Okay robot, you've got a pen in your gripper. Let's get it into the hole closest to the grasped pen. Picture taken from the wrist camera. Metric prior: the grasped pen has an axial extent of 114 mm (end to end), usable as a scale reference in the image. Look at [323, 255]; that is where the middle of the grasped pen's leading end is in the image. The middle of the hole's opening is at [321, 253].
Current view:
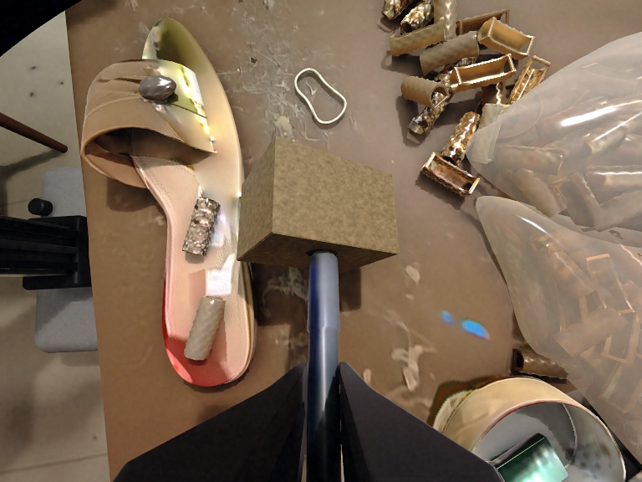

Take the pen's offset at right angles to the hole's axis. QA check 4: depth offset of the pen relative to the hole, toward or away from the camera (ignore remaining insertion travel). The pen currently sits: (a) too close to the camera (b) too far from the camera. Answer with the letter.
a
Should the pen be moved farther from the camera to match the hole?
Yes
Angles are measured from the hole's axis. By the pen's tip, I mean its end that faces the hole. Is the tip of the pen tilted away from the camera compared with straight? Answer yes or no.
yes
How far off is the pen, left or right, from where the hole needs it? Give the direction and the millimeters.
0.9 mm right
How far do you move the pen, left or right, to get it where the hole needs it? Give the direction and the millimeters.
0.9 mm left
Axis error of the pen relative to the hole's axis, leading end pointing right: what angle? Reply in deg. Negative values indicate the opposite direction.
1
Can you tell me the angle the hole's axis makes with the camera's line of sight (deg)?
74
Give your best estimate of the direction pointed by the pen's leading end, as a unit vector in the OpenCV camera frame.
[0.00, -0.85, 0.52]
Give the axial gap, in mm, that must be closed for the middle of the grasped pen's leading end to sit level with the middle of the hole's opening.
1.7 mm
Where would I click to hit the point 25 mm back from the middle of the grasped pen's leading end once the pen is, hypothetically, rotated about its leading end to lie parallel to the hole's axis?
[324, 310]
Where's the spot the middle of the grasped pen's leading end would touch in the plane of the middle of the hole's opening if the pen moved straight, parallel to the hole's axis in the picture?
[323, 251]
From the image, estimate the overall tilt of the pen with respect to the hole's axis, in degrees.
13
